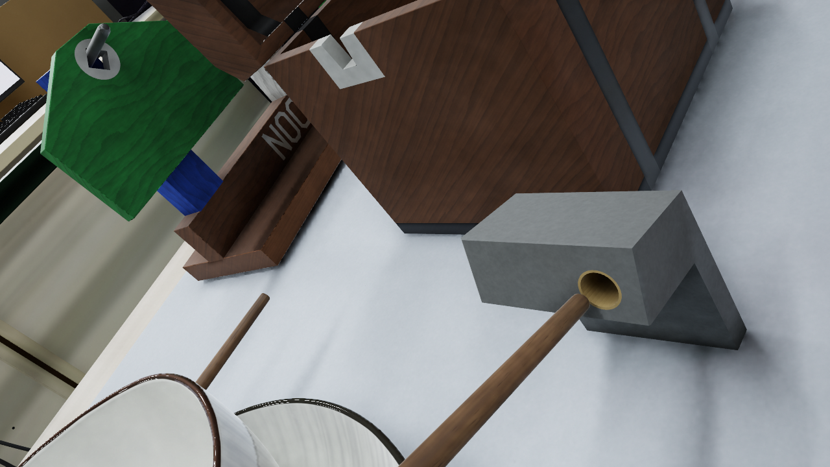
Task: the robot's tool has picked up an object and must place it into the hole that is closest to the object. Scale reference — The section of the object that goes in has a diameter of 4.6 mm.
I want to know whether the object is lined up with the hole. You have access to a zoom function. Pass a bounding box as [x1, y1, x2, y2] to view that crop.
[500, 240, 650, 390]
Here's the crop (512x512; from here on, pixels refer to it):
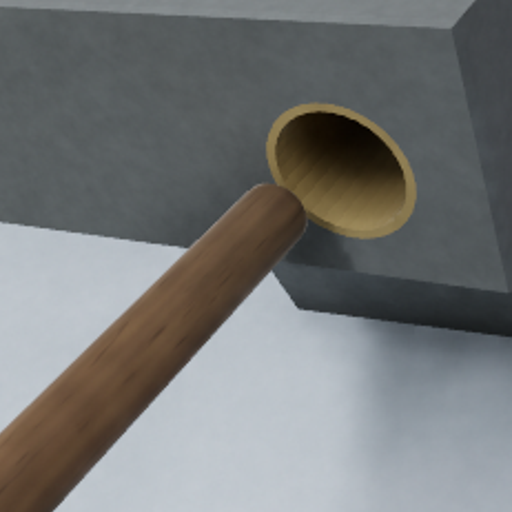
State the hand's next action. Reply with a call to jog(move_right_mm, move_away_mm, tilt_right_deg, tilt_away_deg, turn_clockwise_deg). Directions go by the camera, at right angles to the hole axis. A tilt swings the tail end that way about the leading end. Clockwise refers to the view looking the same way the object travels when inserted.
jog(1.3, -4.5, 2, 2, 0)
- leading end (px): (280, 207)
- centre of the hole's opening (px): (339, 171)
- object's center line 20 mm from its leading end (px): (115, 379)
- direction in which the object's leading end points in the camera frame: [0.65, -0.43, 0.63]
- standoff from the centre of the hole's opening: 1 mm
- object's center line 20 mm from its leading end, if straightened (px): (119, 394)
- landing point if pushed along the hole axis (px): (289, 197)
